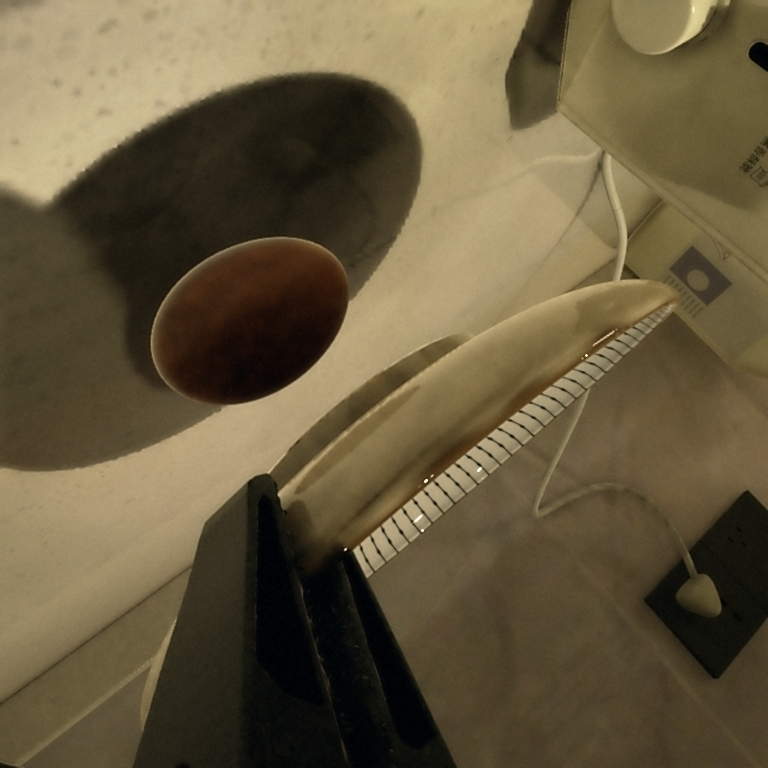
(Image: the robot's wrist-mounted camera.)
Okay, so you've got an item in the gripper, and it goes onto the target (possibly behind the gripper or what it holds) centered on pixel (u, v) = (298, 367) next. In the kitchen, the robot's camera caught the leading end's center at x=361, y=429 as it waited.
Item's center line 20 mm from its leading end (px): x=405, y=481
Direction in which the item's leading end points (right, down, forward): [-0.63, -0.74, 0.22]
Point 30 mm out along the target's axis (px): x=365, y=449
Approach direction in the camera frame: [-0.63, -0.74, 0.22]
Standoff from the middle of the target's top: 22 mm
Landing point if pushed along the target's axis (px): x=316, y=375

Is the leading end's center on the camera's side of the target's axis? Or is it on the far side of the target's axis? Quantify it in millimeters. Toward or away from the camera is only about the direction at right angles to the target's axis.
17 mm to the far side

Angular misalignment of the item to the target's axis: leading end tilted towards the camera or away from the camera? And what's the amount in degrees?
0 degrees
